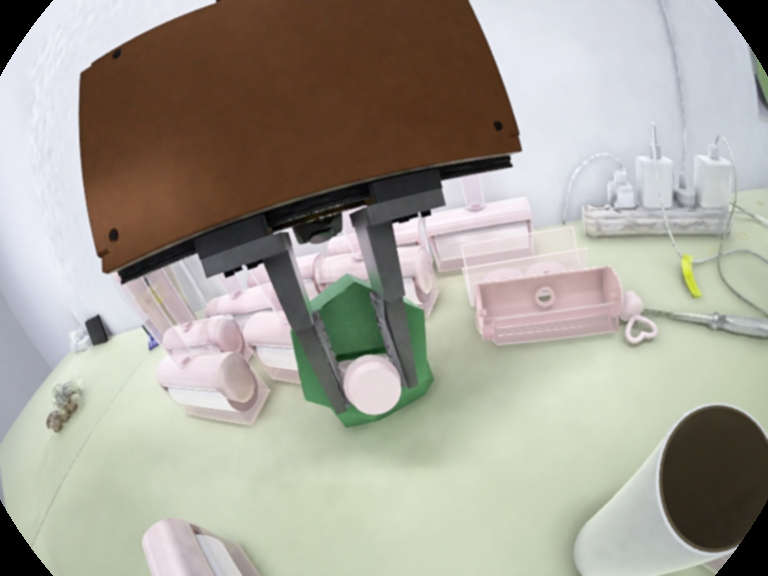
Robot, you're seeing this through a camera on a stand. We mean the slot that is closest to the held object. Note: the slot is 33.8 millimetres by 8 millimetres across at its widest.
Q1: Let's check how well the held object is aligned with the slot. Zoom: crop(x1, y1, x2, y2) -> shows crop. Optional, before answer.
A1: crop(280, 310, 410, 440)
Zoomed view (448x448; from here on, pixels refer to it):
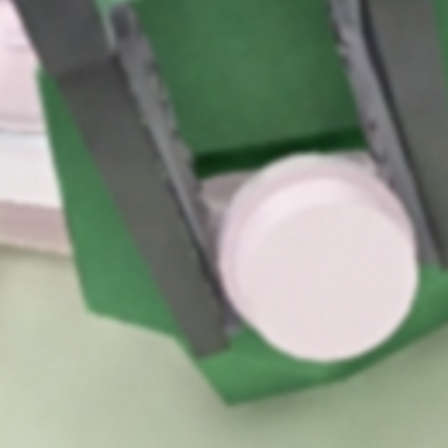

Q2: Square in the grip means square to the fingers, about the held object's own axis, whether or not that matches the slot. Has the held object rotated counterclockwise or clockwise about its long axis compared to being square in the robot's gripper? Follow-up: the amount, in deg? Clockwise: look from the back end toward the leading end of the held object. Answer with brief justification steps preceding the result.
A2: Across its leading end, its midline runs from [194, 189] to [361, 157]
Square in the fingers, that would run from [198, 201] to [358, 145]
So it's rolled about 9° clockwise
=> clockwise, 9 degrees

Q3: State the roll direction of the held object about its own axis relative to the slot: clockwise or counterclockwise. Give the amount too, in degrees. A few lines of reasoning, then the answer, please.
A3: Across its leading end, its midline runs from [194, 189] to [361, 157]
Matched to the slot, that would run from [194, 187] to [361, 158]
So it's rolled about 1° counterclockwise
=> counterclockwise, 1 degree

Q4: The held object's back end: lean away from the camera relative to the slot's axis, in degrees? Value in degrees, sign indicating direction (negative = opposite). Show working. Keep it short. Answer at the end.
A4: Leading end at [278, 173]
30 mm back along its center line: [316, 251]
If it were straight, that would be at [322, 276]
The difference has a component of 24.8 px closer to the camera
At about 7.4 px/mm, that's 24.8 / 7.4 = 3.4 mm
Its back end leans asin(3.4 / 30) = 7° that way, so its leading end points farther from the camera
=> -7

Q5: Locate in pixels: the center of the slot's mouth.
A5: [288, 164]

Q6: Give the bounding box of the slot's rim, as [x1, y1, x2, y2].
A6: [170, 122, 403, 205]

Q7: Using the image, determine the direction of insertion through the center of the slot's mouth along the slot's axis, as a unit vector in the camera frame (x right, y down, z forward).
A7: [-0.23, -0.18, 0.96]

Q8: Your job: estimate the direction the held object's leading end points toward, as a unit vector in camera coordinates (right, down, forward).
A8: [-0.21, -0.07, 0.97]

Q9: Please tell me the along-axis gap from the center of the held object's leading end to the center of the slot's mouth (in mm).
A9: 0.6 mm

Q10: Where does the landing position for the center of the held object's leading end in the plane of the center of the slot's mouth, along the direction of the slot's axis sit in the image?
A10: [278, 172]

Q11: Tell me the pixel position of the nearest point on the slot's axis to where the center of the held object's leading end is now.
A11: [289, 166]

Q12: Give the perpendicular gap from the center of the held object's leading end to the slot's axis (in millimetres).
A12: 1.9 mm

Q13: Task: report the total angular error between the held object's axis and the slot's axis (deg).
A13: 6 degrees
